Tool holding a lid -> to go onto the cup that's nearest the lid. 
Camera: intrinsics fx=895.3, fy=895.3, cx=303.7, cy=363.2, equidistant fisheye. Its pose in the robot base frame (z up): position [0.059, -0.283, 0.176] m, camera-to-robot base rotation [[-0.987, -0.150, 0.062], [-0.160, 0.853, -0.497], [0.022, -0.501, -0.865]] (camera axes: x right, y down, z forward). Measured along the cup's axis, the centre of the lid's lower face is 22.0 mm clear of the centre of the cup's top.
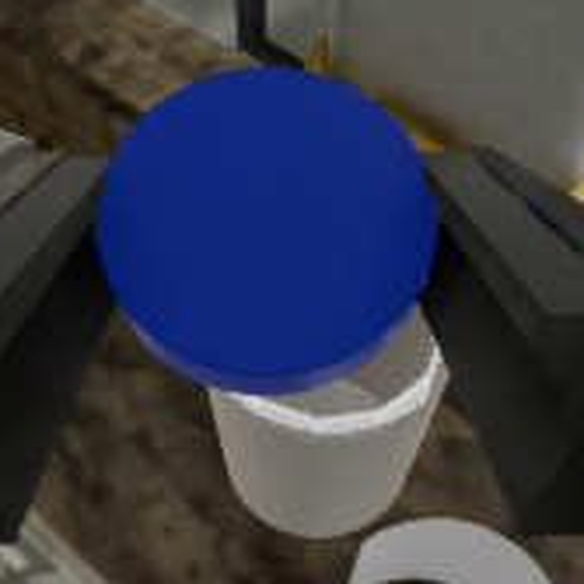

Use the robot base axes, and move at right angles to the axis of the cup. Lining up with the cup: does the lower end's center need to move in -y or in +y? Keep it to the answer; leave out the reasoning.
-y
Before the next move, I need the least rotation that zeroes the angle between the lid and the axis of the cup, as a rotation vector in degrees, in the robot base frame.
[15, 3, 0]
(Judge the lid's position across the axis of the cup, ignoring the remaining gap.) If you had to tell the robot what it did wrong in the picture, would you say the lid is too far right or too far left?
I'd say it's too far left.
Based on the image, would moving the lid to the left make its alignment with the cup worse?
Yes
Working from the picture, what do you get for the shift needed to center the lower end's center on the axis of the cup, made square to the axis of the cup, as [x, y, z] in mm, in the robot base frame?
[-9.4, -2.8, 0.0]
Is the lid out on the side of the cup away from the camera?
No
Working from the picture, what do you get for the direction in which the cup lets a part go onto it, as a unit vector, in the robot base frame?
[0.00, 0.00, -1.00]
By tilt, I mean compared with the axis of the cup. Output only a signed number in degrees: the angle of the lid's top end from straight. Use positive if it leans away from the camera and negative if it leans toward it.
-15
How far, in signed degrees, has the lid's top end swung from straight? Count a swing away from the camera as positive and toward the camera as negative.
-15°
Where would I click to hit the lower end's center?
(267, 238)
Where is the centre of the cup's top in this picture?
(328, 316)
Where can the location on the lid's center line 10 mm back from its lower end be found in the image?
(266, 208)
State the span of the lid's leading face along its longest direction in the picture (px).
319
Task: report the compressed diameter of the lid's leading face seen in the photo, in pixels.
293
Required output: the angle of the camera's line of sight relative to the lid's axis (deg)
23
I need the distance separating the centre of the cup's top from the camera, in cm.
14.6 cm
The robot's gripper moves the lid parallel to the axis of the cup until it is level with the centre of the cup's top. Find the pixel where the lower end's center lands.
(268, 322)
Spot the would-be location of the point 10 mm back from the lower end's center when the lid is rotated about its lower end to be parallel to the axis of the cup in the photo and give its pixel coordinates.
(266, 192)
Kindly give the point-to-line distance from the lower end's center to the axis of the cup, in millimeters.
9.8
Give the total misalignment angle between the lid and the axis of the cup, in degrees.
15
